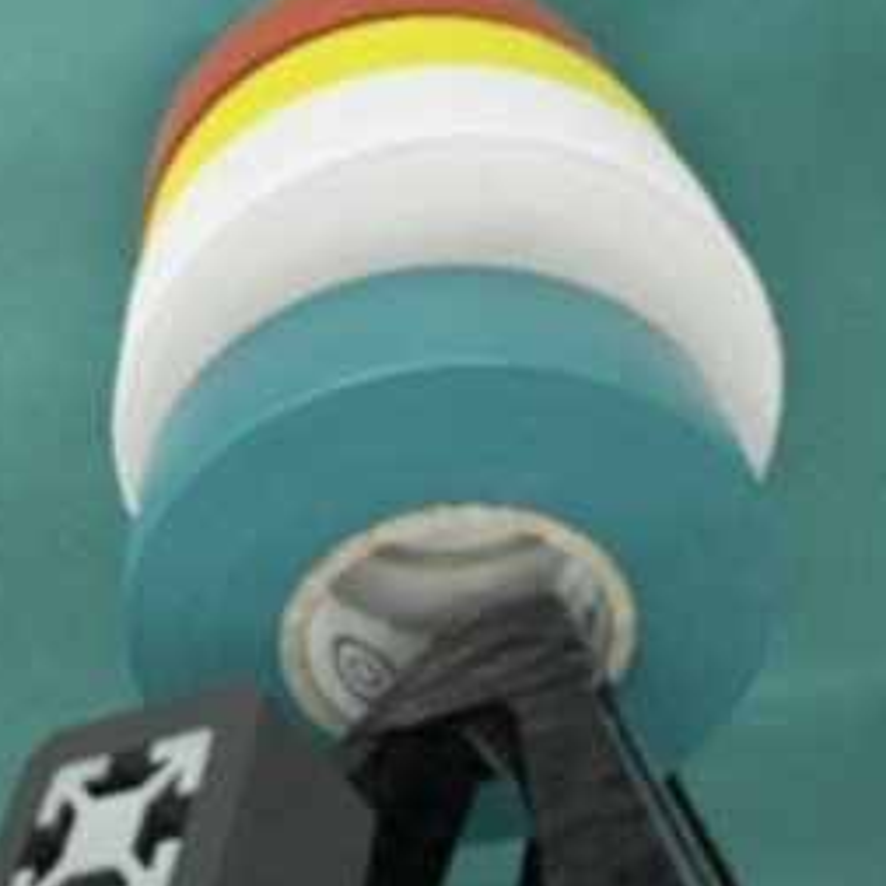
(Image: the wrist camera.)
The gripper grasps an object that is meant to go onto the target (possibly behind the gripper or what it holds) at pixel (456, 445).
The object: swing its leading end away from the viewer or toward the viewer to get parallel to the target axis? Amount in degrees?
1 deg toward
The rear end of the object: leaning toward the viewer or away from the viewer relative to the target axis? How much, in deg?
1 deg toward
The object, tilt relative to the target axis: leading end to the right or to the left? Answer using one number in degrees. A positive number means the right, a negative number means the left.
1
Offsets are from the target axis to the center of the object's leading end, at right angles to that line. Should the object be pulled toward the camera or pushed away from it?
pulled
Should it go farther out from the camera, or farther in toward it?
Farther in toward the camera, 10 mm.
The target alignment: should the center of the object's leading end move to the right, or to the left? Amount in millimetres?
3 mm right
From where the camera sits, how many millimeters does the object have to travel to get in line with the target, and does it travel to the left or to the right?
3 mm, to the right
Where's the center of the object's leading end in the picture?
(443, 532)
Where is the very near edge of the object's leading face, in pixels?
(390, 266)
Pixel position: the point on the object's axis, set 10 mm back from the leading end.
(451, 590)
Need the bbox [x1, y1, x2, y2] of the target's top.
[114, 132, 780, 684]
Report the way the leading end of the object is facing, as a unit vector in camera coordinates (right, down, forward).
[-0.04, -0.58, 0.81]
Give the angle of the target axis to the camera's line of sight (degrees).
37
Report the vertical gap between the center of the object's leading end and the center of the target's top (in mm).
3
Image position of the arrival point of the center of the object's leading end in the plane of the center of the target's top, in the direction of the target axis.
(440, 515)
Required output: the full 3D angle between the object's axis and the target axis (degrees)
2
